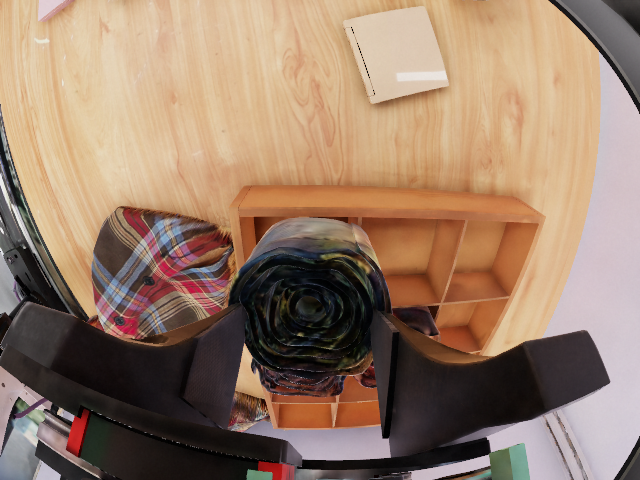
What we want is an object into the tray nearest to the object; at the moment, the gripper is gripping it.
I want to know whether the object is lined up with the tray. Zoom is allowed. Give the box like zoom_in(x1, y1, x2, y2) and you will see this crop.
zoom_in(220, 130, 490, 400)
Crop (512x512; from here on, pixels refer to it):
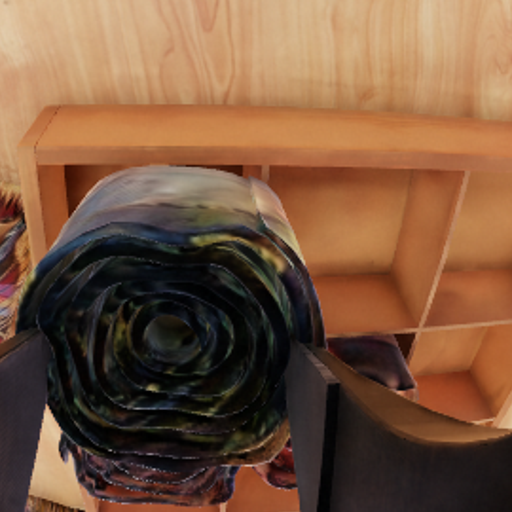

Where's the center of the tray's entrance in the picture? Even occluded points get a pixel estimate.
[150, 259]

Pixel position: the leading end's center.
[181, 269]

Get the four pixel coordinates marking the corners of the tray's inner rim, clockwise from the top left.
[36, 163], [263, 164], [245, 337], [60, 335]

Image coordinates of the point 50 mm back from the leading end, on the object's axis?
[172, 345]

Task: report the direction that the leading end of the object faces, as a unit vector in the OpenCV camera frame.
[0.04, -0.33, 0.94]

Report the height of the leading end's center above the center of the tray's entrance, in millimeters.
10 mm

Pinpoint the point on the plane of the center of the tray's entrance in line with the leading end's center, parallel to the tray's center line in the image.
[181, 254]

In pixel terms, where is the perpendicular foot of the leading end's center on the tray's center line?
[149, 275]

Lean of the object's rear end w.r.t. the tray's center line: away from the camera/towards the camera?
Towards

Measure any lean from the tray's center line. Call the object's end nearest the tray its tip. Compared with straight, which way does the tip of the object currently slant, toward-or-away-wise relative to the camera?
Away from the camera

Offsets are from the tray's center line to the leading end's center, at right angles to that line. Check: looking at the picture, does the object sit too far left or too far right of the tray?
Too far right

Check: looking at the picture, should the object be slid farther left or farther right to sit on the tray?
Farther left

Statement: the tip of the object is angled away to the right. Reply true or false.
true

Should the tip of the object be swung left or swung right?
It should be swung left.

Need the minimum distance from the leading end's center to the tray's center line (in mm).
12 mm
